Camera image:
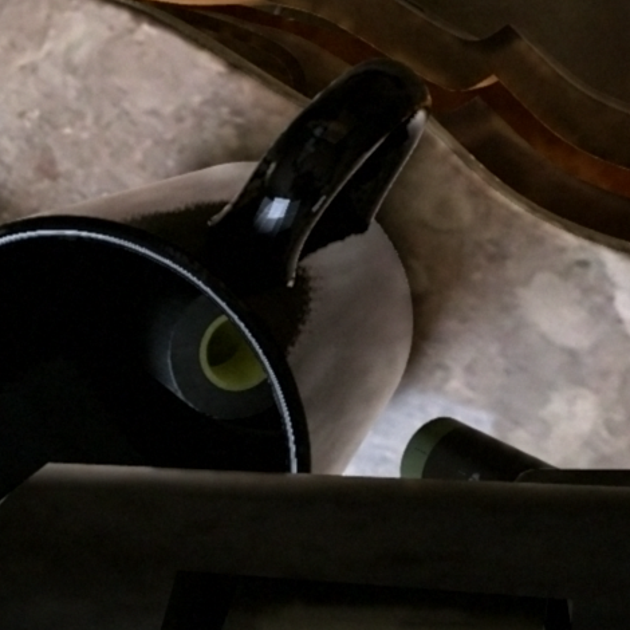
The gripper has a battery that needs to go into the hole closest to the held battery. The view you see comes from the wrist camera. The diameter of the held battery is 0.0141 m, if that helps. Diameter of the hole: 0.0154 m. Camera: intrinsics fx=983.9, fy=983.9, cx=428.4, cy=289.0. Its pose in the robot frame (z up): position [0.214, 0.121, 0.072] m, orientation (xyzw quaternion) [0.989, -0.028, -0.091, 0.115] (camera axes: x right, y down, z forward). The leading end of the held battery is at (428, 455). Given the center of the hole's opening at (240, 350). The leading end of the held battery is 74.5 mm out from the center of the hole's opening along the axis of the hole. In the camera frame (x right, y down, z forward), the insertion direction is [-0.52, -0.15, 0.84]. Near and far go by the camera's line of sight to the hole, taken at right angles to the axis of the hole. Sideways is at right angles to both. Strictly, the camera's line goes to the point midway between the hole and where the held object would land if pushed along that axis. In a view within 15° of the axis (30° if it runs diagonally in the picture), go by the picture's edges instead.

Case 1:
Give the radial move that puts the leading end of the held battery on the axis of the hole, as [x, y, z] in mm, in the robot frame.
[-2.1, 2.2, 1.9]

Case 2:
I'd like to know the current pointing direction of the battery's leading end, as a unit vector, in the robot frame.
[-0.77, 0.10, -0.63]

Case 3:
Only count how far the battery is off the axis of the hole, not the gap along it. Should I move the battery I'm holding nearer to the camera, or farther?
I should move it nearer.

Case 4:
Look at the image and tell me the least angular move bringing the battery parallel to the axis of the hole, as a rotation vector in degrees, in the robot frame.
[-4, -9, 4]

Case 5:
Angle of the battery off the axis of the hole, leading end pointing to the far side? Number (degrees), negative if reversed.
-10.6

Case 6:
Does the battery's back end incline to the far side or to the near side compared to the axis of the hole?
Far side
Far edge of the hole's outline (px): (267, 365)
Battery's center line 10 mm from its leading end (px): (471, 478)
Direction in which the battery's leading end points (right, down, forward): [-0.65, -0.22, 0.73]
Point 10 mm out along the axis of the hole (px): (257, 360)
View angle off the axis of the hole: 24.3 degrees
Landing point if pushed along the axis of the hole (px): (253, 357)
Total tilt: 10.6 degrees
